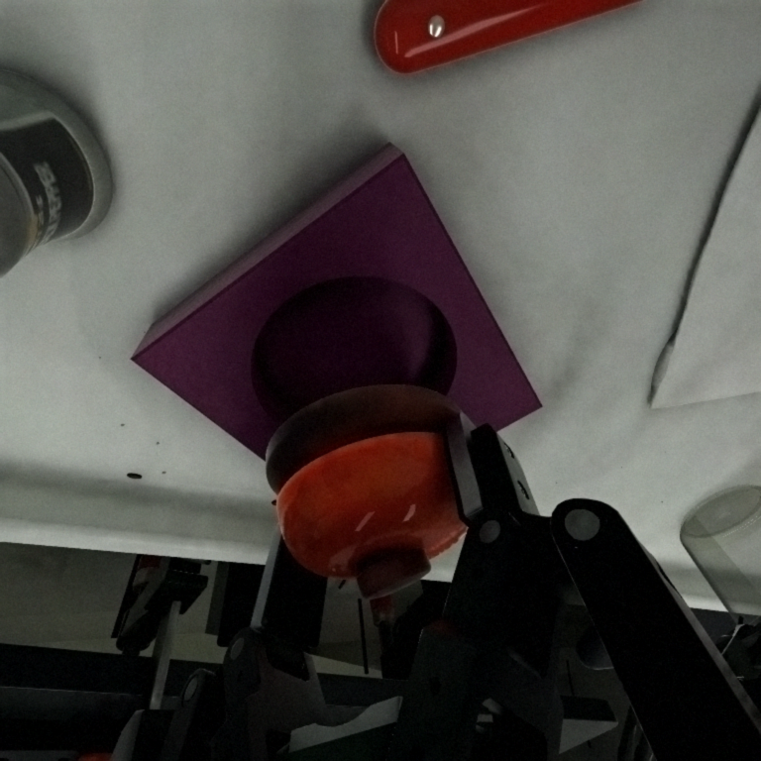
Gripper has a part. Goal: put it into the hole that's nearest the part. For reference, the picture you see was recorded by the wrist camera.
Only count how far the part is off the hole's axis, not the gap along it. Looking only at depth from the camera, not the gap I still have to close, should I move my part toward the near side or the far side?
Toward the near side.

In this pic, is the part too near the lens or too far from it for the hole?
Too far

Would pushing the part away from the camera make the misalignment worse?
Yes

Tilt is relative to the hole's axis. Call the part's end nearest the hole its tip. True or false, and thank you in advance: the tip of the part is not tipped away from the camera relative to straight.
True

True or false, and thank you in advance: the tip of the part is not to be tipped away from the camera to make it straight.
False

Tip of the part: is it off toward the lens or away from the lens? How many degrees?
Toward the lens, 13°
